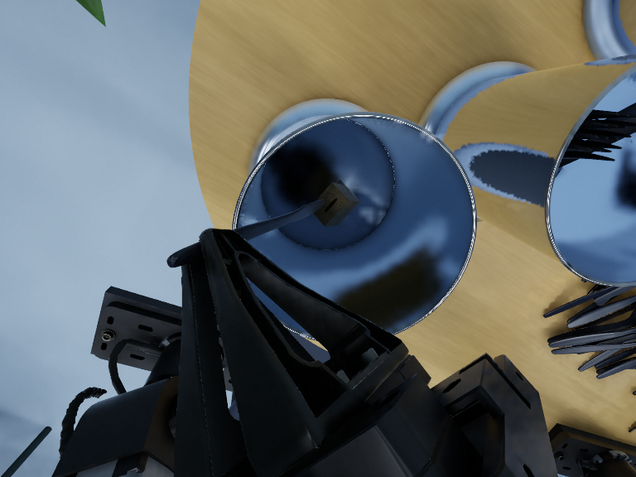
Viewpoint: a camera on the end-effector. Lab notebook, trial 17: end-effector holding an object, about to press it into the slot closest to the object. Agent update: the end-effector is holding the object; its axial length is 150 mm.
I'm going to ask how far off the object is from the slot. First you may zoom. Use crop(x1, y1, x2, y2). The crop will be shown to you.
crop(280, 150, 380, 250)
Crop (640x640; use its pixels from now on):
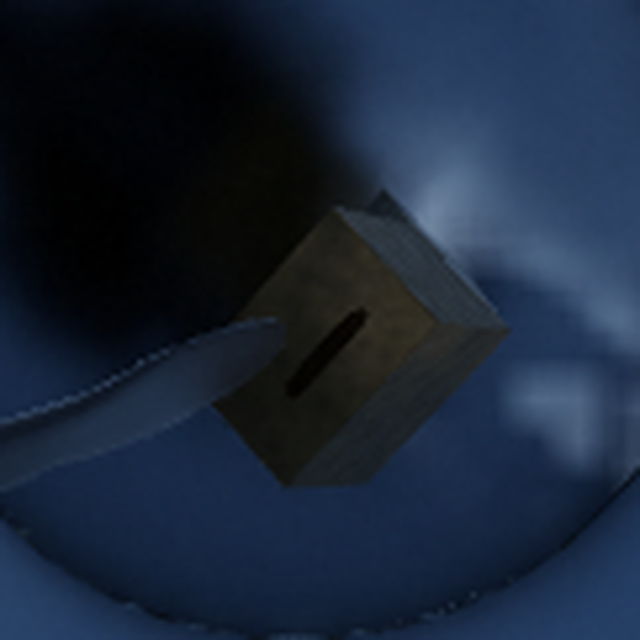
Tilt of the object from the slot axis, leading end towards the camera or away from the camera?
Away
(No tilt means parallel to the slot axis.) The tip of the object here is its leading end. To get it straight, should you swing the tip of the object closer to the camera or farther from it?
closer
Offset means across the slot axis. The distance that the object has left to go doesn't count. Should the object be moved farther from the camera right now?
No
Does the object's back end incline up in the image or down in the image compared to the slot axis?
Down
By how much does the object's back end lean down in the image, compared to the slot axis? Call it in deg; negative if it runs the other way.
8
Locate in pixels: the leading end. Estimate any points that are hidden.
(271, 352)
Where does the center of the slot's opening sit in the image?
(325, 352)
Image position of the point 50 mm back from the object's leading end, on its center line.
(103, 411)
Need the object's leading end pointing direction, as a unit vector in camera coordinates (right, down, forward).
[0.33, -0.21, 0.92]
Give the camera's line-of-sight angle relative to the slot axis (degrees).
25°
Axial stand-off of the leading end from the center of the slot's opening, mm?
12 mm
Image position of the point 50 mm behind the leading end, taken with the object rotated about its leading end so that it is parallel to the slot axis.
(39, 335)
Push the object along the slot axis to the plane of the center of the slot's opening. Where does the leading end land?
(313, 355)
